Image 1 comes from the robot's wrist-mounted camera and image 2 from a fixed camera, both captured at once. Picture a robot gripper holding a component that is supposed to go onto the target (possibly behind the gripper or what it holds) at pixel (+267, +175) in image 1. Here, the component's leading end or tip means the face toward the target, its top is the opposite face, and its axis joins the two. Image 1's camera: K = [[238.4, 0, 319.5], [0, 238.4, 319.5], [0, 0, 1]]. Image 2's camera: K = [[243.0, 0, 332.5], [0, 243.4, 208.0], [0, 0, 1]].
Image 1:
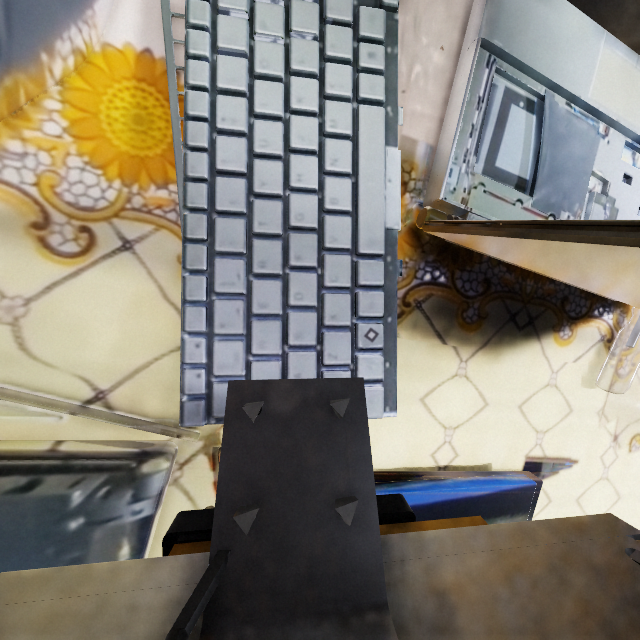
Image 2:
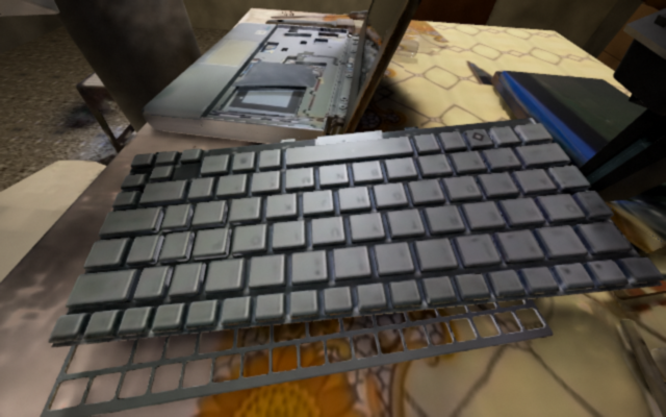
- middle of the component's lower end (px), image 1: [299, 165]
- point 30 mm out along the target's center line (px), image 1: [267, 147]
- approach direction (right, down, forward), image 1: [-0.22, -0.10, 0.97]
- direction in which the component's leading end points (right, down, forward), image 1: [-0.12, 0.01, 0.99]
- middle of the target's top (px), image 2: [317, 270]
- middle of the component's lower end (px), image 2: [343, 206]
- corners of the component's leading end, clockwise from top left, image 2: [139, 154], [528, 116], [660, 286], [53, 347]
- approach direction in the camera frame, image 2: [-0.05, 0.61, 0.79]
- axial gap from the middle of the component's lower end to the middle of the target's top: 45.6 mm
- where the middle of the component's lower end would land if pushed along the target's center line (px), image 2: [338, 247]
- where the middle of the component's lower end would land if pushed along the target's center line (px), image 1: [290, 200]
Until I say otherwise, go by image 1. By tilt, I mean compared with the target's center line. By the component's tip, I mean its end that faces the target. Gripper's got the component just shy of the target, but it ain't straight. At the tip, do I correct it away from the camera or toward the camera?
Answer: Away
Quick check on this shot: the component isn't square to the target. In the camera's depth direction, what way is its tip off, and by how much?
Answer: Toward the camera, 5.3°
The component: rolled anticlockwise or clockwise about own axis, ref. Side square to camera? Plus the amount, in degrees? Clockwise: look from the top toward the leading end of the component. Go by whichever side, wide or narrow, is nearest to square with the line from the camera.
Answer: anticlockwise, 2.2°
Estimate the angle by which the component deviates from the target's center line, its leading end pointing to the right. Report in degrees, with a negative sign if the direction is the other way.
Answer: 6.7
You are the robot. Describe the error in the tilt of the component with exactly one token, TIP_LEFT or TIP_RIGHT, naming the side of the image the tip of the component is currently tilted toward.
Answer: TIP_RIGHT
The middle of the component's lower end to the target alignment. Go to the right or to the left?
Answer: left
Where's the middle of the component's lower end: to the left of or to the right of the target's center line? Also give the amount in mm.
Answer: right, 17.0 mm
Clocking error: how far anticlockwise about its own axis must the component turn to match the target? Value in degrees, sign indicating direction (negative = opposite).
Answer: 3.3
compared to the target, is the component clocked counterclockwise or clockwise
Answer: clockwise
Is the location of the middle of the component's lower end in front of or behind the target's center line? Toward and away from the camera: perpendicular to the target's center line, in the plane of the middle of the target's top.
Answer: in front
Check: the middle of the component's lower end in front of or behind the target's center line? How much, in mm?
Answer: in front, 12.9 mm
